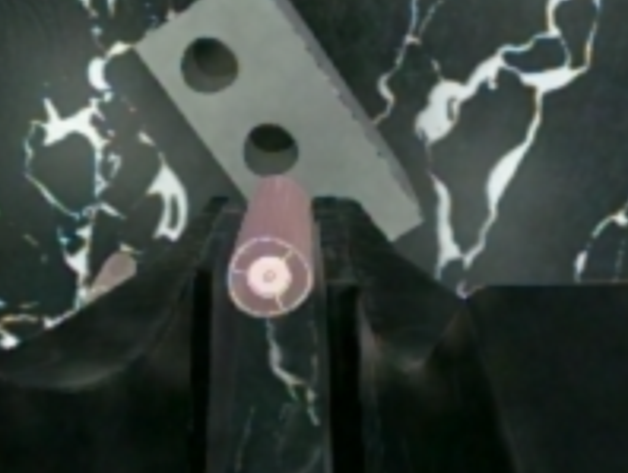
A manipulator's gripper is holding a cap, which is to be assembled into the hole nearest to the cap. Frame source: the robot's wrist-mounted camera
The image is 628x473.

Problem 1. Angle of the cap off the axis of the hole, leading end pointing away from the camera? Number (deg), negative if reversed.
+4
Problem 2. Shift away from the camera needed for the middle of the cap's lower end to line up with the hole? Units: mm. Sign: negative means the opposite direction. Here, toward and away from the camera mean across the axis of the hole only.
+2.6
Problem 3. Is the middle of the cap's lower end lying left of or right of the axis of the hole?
Right
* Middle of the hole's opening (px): (270, 150)
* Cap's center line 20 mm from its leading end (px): (274, 237)
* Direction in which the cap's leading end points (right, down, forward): [-0.05, -0.17, 0.98]
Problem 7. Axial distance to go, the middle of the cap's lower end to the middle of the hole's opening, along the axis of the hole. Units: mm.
Can't tell exactly at this size: about 40 to 61 mm. A closer look would settle it.
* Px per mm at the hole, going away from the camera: 3.8
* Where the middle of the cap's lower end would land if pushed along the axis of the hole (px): (285, 142)
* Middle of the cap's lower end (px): (278, 204)
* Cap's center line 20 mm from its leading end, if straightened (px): (274, 244)
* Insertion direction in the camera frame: [-0.05, -0.23, 0.97]
